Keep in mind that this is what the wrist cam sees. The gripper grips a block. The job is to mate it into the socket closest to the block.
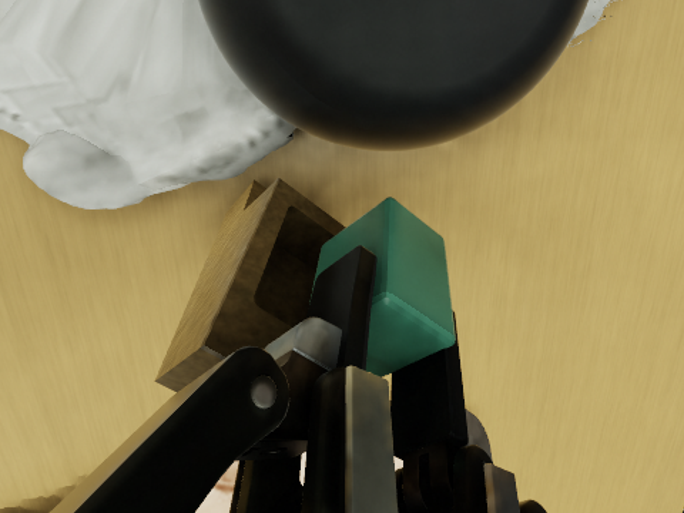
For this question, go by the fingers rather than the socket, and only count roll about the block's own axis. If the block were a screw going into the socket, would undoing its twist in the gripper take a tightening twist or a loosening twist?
It would take a tightening twist of 1.8 degrees.
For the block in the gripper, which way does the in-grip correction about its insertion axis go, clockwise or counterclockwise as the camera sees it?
clockwise
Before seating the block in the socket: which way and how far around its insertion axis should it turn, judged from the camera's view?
clockwise 2.3°
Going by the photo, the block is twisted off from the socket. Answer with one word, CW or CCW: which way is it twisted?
CCW
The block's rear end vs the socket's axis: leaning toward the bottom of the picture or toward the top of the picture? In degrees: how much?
Down, 0.8°
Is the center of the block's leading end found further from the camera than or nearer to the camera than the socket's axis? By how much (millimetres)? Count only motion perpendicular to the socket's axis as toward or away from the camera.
Further, 1.8 mm
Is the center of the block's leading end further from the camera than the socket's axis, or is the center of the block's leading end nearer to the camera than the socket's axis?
Further
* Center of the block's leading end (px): (341, 309)
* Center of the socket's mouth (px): (310, 271)
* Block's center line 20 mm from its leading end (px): (381, 285)
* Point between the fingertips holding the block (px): (388, 291)
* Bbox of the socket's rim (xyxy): [251, 203, 353, 354]
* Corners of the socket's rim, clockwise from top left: (289, 203), (353, 249), (335, 354), (251, 302)
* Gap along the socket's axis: 1.7 mm
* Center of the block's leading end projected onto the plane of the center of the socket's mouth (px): (338, 311)
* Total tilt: 0.8°
